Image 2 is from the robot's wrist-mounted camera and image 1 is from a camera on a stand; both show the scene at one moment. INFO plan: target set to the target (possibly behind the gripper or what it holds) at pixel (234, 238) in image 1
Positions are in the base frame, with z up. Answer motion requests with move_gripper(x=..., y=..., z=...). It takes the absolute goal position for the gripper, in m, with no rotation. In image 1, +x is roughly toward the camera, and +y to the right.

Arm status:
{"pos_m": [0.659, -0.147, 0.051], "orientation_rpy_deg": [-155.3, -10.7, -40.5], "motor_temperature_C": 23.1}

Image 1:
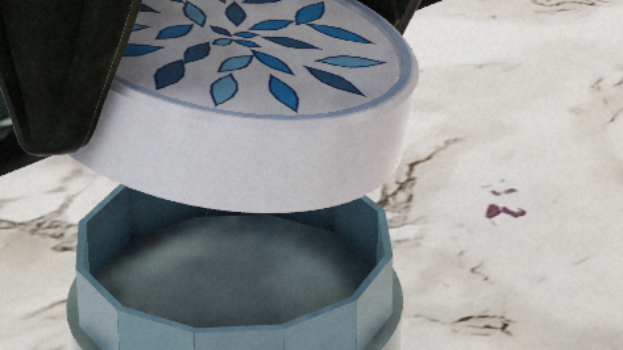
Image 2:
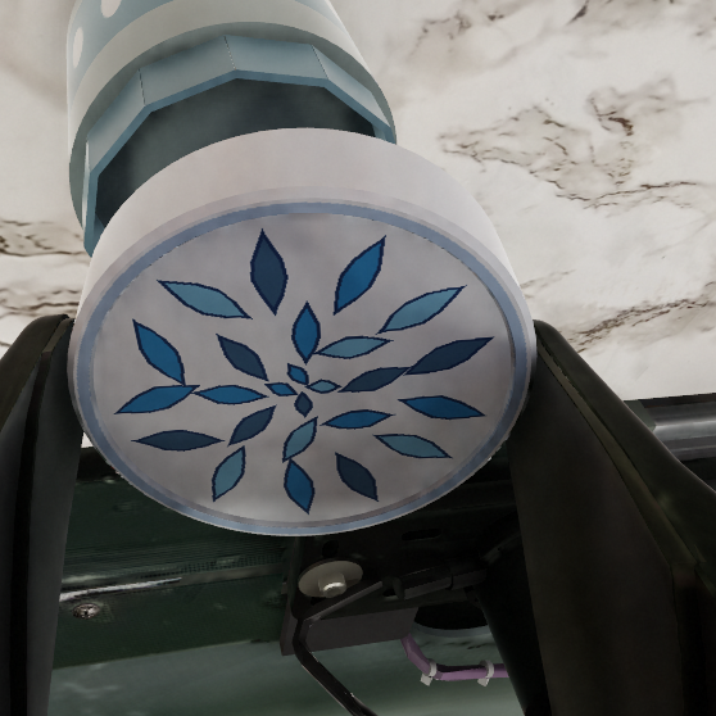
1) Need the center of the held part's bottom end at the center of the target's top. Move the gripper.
move_gripper(x=0.656, y=-0.145, z=0.025)

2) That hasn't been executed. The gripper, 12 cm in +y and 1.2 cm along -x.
move_gripper(x=0.647, y=-0.027, z=0.051)
